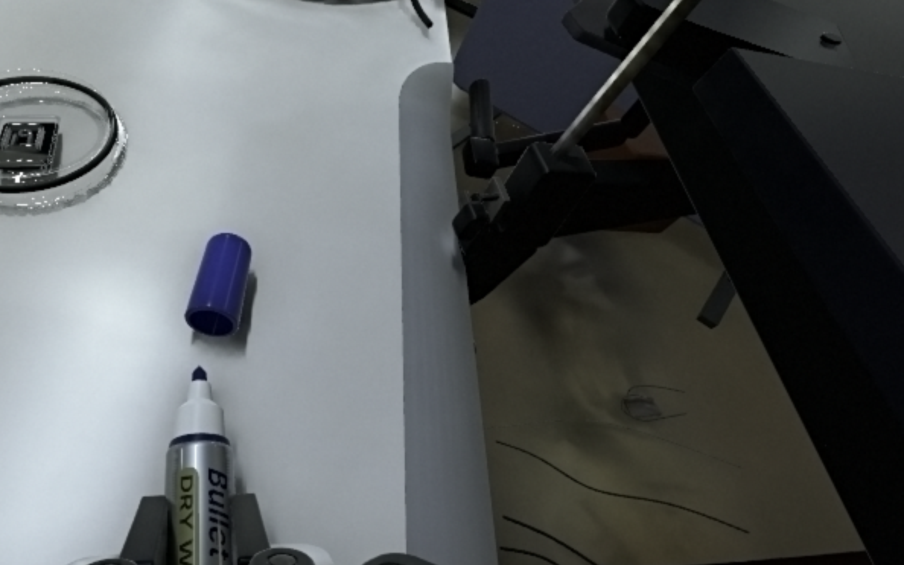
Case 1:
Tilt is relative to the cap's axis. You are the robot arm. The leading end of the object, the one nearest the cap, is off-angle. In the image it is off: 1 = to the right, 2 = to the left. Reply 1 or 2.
2
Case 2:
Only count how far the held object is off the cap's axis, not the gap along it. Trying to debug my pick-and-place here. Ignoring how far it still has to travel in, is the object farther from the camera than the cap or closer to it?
Closer
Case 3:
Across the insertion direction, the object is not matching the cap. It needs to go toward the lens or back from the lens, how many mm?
Back from the lens, 3.8 mm.
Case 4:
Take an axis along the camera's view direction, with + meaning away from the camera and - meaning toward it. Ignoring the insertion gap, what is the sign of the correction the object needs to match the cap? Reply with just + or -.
+
